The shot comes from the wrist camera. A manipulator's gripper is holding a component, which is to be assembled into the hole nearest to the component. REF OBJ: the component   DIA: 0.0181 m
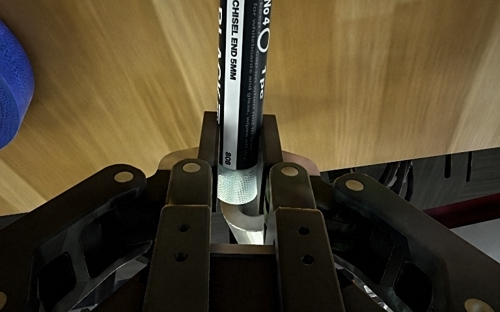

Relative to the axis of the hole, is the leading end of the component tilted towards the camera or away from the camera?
towards

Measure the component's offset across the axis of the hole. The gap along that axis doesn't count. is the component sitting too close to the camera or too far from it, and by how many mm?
too close to the camera, 1 mm

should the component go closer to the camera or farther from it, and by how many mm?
farther from the camera, 1 mm

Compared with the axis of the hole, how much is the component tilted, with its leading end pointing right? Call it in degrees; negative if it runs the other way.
-20

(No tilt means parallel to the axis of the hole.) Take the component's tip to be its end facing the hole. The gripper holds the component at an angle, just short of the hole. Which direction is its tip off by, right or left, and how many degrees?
Left, 20 degrees

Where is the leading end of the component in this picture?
(236, 191)

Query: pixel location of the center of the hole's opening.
(256, 197)

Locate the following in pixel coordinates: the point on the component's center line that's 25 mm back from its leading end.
(238, 141)

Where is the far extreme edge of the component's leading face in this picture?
(229, 179)

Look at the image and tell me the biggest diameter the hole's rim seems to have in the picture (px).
44

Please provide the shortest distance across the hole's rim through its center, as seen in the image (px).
37

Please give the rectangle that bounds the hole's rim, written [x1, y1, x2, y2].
[234, 179, 278, 216]

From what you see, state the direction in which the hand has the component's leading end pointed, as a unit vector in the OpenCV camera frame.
[-0.06, 0.85, 0.53]

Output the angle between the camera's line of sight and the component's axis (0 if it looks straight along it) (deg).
53

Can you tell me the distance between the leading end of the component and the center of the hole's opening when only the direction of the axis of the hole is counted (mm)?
12

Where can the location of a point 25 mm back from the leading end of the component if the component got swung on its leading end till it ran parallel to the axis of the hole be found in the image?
(221, 156)
